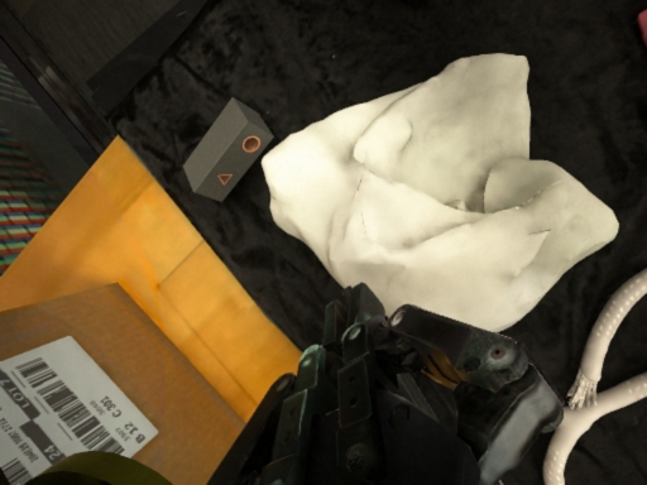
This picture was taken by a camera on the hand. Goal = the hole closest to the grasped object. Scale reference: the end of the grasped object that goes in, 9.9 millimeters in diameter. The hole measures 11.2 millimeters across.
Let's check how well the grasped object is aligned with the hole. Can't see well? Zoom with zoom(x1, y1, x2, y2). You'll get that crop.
zoom(190, 100, 410, 320)
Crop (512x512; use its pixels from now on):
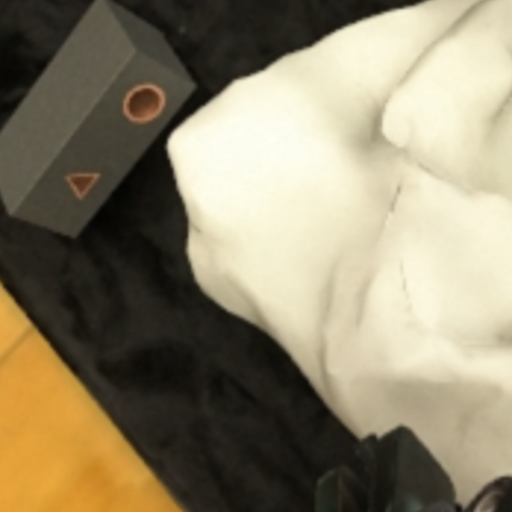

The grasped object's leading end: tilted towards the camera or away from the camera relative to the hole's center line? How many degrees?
Hard to tell from this view: somewhere between 29.0 degrees towards and 5.0 degrees away. A closer look or another angle would help.

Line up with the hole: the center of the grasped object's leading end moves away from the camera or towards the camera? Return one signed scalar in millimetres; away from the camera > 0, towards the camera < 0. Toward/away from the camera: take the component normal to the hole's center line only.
-1.7

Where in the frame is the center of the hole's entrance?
(144, 103)

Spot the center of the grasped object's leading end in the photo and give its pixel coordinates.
(363, 438)

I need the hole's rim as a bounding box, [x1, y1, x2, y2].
[127, 88, 160, 118]

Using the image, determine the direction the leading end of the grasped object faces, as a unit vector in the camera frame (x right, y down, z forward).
[-0.52, -0.84, 0.16]

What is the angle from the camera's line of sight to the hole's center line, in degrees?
39.1

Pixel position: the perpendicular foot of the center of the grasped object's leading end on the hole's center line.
(351, 442)

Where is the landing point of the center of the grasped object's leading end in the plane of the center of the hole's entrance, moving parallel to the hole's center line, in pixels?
(154, 102)
